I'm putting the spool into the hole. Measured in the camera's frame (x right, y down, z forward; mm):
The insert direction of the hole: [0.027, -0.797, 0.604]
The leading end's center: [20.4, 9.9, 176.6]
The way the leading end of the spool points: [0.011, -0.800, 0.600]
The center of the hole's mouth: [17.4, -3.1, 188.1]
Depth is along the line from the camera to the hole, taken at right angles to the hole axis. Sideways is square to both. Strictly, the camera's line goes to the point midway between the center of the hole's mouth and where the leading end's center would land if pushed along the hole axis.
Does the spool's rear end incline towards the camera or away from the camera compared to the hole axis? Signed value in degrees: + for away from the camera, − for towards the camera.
0.4
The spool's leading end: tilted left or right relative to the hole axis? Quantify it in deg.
left, 0.9°
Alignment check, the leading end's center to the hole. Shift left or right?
left
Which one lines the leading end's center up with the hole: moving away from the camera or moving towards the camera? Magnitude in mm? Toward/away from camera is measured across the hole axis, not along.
away, 1 mm
